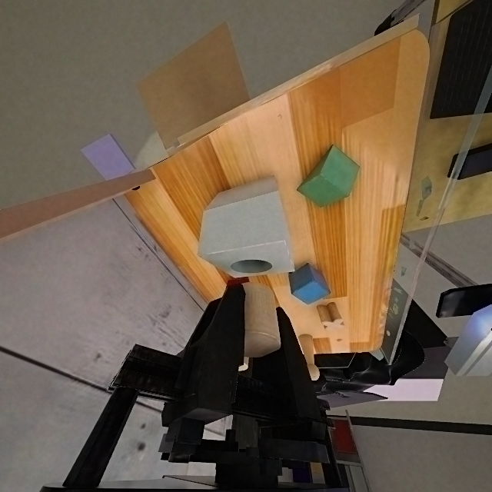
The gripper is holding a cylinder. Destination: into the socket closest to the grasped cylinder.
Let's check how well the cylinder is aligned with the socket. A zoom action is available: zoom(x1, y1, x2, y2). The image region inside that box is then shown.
zoom(180, 220, 330, 370)
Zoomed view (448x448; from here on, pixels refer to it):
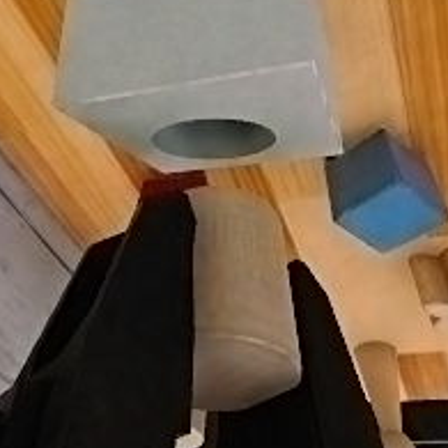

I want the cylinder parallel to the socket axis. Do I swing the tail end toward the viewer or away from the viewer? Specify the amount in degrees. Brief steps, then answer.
If it were straight, the cylinder would be seen about 81° from end-on
It's seen about 53° from end-on
Its tail end leans 81 - 53 = 28° toward the viewer, so its leading end points away from the viewer
=> away, 28°

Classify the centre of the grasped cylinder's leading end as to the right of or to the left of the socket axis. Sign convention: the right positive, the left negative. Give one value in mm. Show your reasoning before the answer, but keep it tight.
Leading end at [215, 228], socket at [213, 141]
Gap along the axis ≈ 20.2 mm
Pushed straight in, it lands at [213, 141]
Its miss has a component of 0.4 px to the left
Scale that way ≈ 4.14 px/mm
Offset = 0.4 / 4.14 = 0.1 mm
=> -0.1

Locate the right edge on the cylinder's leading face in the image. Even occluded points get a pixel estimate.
[280, 228]

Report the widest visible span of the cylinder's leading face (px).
131 px

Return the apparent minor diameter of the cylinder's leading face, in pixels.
82 px

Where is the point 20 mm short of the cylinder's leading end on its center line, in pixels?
[215, 318]

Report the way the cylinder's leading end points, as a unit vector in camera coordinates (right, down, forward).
[0.03, -0.58, 0.81]

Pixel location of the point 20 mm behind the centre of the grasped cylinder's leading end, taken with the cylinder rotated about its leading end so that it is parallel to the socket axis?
[217, 331]

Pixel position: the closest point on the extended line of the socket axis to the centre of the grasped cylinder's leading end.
[215, 228]
